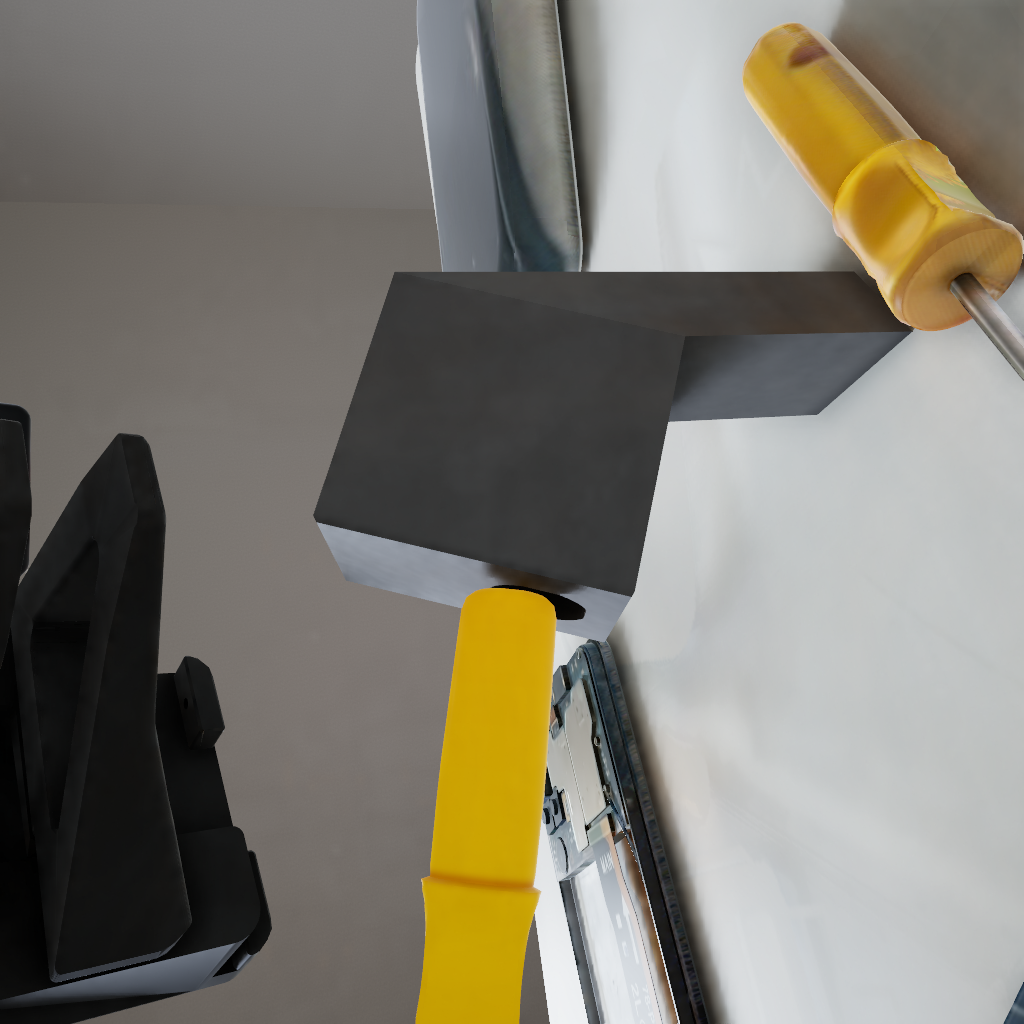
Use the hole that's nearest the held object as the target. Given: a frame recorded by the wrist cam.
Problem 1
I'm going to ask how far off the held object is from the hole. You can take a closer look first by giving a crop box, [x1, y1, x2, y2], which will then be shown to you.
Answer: [270, 450, 830, 1010]
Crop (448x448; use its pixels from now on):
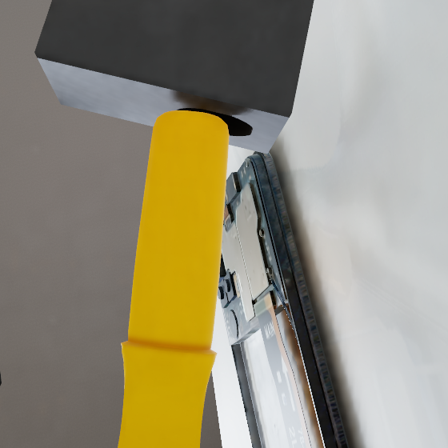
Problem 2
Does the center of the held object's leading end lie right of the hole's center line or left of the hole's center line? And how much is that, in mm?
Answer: left, 3.3 mm
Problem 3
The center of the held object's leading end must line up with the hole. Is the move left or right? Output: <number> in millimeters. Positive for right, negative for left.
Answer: 3.3
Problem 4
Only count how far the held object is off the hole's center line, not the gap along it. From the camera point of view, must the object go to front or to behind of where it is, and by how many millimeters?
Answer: To behind, 7.3 mm
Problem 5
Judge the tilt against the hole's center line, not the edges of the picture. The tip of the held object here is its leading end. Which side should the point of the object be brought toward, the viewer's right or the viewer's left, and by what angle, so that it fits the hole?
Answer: The viewer's right, 8°
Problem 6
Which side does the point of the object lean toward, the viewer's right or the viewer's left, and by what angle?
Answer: The viewer's left, 8°
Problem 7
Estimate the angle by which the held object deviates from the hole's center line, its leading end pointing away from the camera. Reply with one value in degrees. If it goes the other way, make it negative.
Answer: -1
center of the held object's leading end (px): x=192, y=116
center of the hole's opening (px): x=213, y=122
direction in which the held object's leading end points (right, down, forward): [0.10, -0.94, 0.32]
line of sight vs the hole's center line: 75°
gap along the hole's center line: 1.8 mm
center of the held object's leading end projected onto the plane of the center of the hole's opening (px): x=195, y=104
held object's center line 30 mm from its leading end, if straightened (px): x=139, y=334
